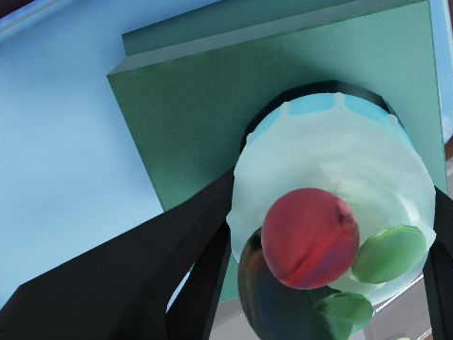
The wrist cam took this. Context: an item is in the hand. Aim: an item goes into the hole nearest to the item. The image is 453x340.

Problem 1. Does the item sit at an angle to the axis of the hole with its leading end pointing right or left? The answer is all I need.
right

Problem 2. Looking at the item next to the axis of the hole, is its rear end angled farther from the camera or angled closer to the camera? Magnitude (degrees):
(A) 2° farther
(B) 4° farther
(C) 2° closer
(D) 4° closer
D

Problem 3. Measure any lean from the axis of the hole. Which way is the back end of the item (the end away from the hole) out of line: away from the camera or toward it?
Toward it

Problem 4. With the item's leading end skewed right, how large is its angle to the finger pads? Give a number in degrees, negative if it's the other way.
-1
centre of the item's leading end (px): (328, 175)
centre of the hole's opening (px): (324, 162)
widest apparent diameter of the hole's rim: 174 px
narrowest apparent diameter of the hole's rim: 148 px
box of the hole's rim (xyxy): [236, 81, 407, 232]
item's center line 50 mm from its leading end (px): (330, 272)
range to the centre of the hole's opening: 16.5 cm
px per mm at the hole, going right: 2.5
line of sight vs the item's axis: 30°
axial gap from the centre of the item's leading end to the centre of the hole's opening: 8.8 mm
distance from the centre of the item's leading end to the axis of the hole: 0.5 mm
